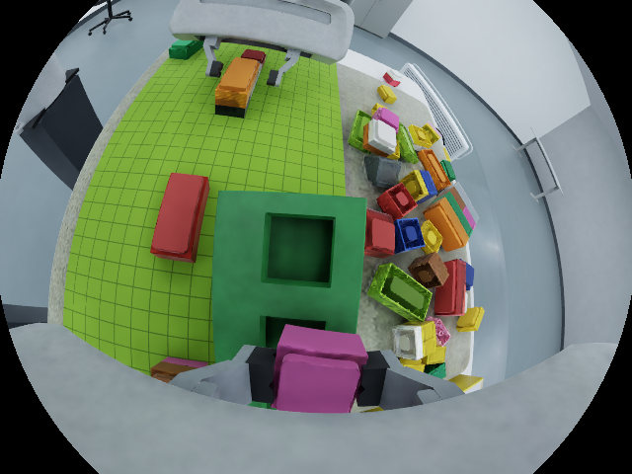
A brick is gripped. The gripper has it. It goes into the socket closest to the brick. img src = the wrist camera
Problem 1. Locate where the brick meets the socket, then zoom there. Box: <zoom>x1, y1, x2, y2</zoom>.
<zoom>200, 230, 410, 440</zoom>
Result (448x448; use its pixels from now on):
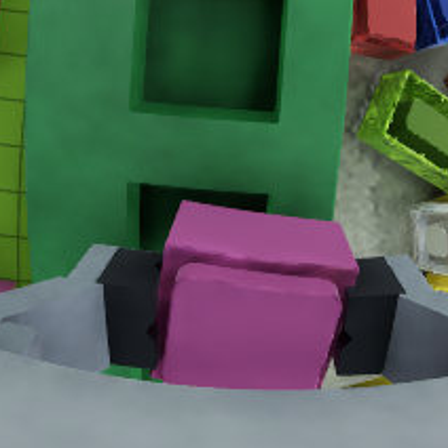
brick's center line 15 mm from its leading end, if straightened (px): [249, 318]
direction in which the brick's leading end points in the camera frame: [0.01, 0.00, 1.00]
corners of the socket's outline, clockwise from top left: [126, 181], [273, 194], [261, 313], [127, 300]
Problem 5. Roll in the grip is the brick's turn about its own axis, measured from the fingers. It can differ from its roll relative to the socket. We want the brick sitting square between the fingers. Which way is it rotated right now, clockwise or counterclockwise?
Right now it's rotated clockwise, by 7°.
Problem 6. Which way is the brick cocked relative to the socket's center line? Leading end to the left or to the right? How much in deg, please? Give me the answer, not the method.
1 deg right
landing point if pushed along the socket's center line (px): [248, 255]
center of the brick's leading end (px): [249, 278]
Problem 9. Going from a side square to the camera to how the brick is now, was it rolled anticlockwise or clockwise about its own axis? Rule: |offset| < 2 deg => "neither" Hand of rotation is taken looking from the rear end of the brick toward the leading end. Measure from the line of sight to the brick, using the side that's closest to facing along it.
clockwise
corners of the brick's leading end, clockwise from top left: [181, 199], [340, 221], [308, 341], [165, 322]
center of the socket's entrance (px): [196, 253]
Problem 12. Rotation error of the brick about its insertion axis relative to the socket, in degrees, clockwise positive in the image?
+5
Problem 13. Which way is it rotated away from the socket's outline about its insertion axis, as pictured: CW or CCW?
CW
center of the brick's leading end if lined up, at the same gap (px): [190, 276]
